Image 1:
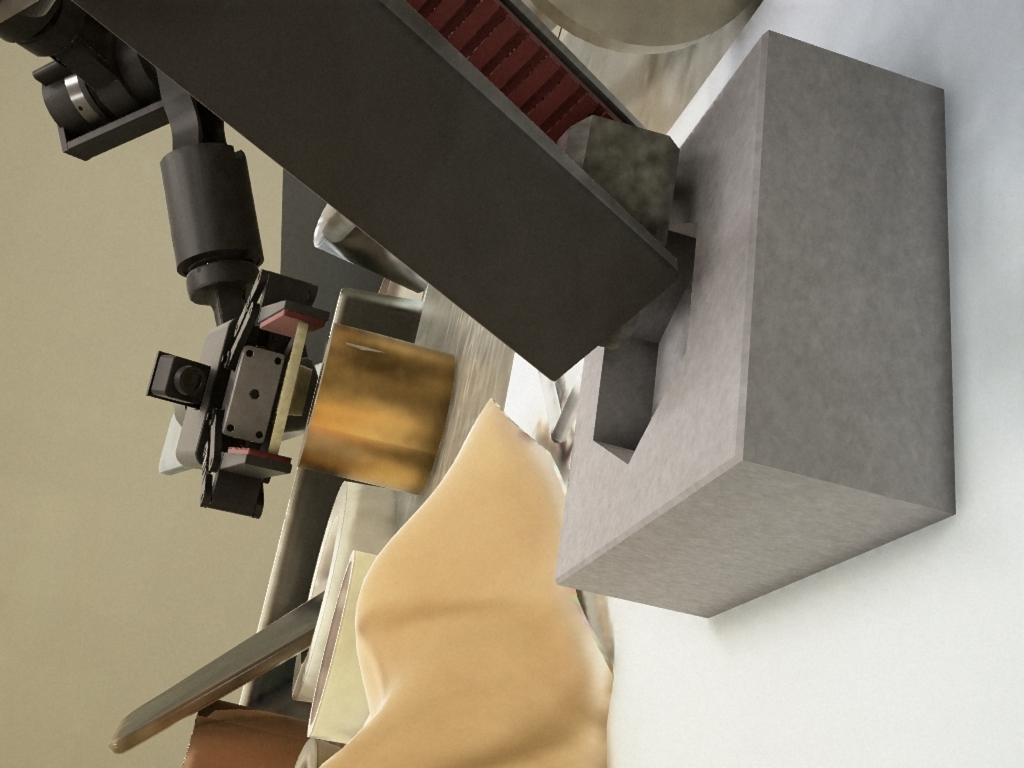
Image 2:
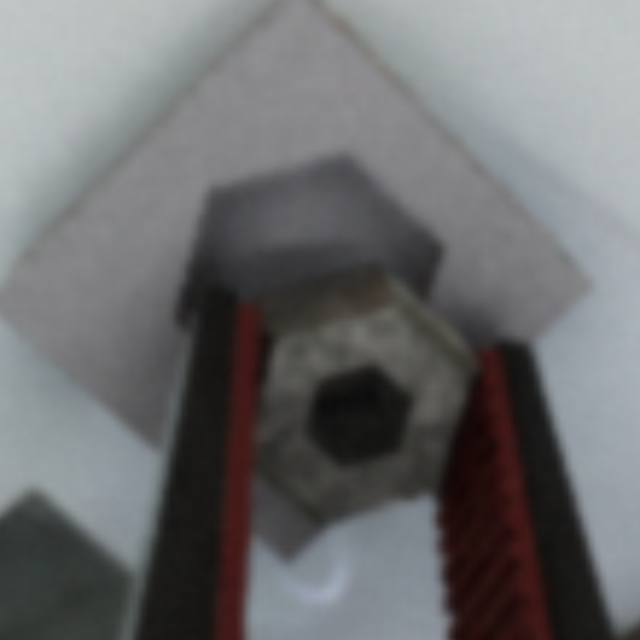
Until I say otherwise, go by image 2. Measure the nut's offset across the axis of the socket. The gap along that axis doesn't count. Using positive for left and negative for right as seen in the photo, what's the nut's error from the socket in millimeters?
-3.2 mm
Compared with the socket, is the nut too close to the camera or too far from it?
Too far
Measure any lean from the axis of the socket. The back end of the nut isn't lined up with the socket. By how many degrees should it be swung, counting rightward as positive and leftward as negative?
-6°
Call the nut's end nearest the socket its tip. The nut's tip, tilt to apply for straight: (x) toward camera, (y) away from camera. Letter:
x
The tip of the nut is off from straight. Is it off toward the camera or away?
away
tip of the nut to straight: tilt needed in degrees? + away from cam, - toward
-2°
